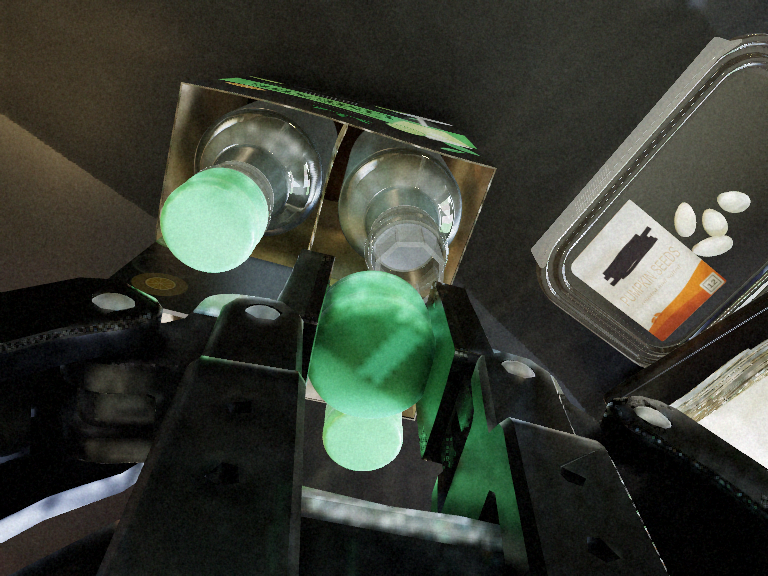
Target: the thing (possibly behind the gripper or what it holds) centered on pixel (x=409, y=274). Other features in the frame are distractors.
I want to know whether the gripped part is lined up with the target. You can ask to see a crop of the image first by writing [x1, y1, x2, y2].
[230, 150, 480, 400]
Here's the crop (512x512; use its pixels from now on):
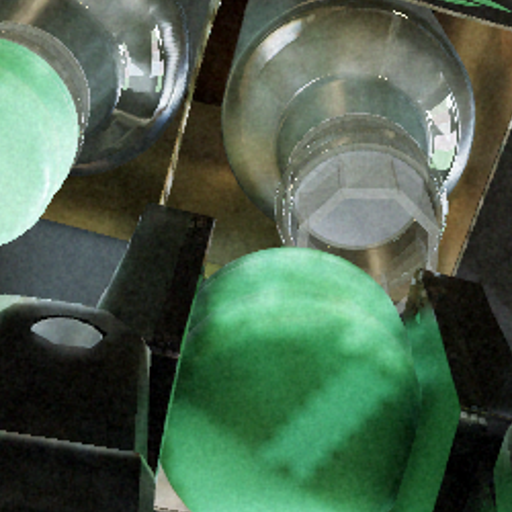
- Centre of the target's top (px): [367, 255]
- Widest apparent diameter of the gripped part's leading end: 236 px
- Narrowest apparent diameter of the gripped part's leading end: 216 px
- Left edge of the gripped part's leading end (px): [172, 366]
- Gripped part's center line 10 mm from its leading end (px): [290, 398]
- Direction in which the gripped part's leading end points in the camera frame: [-0.02, -0.33, 0.94]
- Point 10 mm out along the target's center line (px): [371, 285]
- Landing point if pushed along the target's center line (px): [292, 241]
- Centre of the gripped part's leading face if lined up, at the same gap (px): [384, 374]
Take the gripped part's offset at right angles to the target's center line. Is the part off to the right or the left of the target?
It's off to the left.
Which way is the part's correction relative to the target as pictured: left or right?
Right
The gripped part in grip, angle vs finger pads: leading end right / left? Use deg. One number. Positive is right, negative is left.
-1
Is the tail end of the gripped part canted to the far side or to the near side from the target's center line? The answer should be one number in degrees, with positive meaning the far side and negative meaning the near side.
-4
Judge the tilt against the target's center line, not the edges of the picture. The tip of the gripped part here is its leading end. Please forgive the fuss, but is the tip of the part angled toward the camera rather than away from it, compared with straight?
No
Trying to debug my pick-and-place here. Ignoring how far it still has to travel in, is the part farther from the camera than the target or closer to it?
Closer
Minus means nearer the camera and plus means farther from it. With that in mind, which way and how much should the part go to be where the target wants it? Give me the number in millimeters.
+2.7 mm
